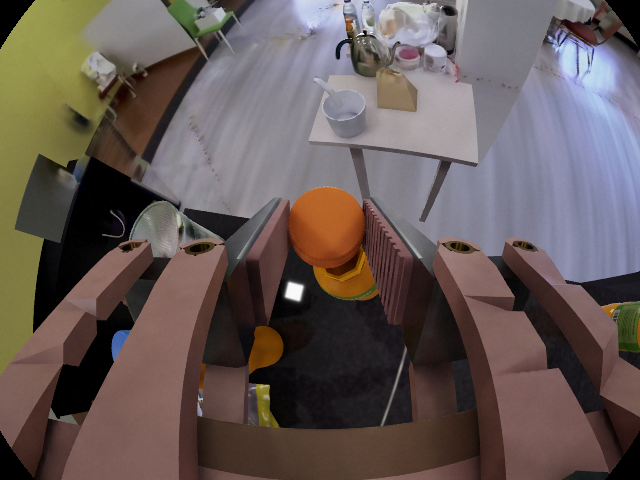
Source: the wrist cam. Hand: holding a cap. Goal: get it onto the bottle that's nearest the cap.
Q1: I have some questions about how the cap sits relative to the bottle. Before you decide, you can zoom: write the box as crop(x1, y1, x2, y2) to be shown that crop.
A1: crop(260, 190, 390, 320)
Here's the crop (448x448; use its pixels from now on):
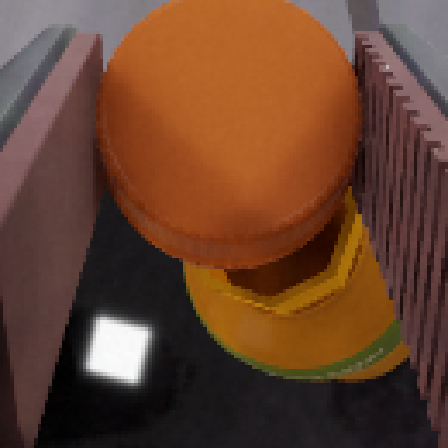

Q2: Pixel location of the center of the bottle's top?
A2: [266, 216]

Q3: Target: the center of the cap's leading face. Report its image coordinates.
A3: [228, 145]

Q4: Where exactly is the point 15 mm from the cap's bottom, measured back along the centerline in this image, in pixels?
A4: [229, 112]

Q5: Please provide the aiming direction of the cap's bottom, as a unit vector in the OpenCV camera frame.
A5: [0.02, 0.22, 0.98]

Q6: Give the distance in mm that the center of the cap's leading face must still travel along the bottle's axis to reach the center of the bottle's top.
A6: Unclear from nearly end-on: about 15 to 29 mm. A side view would help.

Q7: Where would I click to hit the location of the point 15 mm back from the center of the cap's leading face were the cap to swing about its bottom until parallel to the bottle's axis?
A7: [199, 111]

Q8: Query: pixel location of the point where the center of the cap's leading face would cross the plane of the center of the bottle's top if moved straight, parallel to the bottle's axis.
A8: [254, 176]

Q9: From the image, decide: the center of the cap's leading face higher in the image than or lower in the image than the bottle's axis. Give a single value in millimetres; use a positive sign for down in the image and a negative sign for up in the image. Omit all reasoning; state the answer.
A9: -6

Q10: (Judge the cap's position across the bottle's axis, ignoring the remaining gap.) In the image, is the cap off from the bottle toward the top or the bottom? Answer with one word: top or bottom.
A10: top

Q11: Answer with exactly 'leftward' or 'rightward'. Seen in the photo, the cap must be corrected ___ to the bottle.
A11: rightward

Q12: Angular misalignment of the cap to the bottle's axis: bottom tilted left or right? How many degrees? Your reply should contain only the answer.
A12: left, 13°

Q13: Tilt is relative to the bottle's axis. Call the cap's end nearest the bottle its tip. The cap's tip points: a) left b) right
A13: a
